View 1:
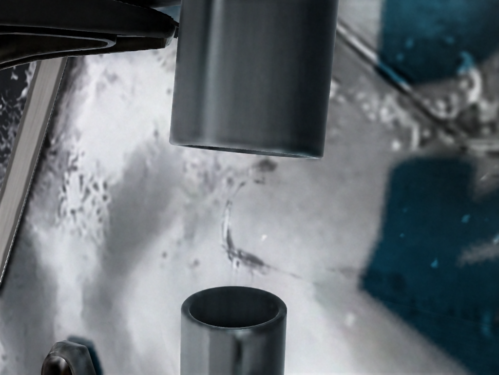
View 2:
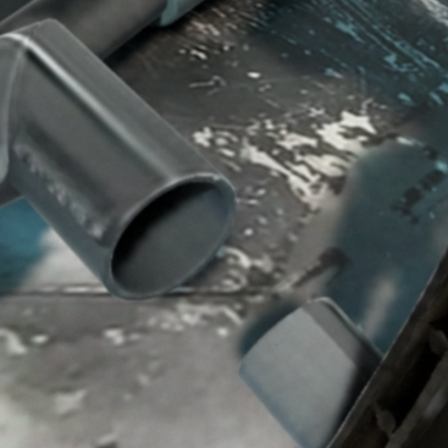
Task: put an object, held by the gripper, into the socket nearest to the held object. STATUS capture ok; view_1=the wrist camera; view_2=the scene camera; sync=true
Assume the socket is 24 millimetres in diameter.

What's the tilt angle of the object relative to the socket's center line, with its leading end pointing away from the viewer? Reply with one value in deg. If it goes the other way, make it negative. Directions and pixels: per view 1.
-6

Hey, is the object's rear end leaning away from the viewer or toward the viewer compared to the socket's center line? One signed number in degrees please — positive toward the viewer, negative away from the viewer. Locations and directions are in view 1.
-6

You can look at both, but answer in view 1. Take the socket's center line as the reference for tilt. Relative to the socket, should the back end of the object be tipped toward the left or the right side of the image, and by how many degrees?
Toward the left side, 4 degrees

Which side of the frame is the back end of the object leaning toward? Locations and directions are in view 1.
Right

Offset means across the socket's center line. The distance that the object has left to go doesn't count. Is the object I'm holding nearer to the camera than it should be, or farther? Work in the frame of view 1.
It's nearer than it should be.

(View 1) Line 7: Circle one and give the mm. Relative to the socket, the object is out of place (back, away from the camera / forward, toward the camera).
Forward, toward the camera, 1.9 mm

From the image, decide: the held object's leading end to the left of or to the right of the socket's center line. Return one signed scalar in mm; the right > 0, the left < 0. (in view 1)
0.6
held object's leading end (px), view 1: (234, 303)
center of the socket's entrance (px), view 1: (246, 151)
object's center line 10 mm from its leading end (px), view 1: (232, 355)
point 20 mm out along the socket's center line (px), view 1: (235, 260)
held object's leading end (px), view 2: (283, 336)
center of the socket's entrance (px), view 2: (173, 239)
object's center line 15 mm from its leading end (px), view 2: (346, 406)
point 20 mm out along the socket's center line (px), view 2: (247, 315)
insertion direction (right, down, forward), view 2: [-0.68, -0.63, 0.37]
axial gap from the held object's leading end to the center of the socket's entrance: 27.4 mm
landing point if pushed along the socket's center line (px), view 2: (180, 231)
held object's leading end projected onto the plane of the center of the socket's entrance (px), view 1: (249, 151)

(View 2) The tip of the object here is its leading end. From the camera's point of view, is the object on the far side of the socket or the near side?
The near side

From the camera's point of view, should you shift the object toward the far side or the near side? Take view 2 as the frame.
The far side
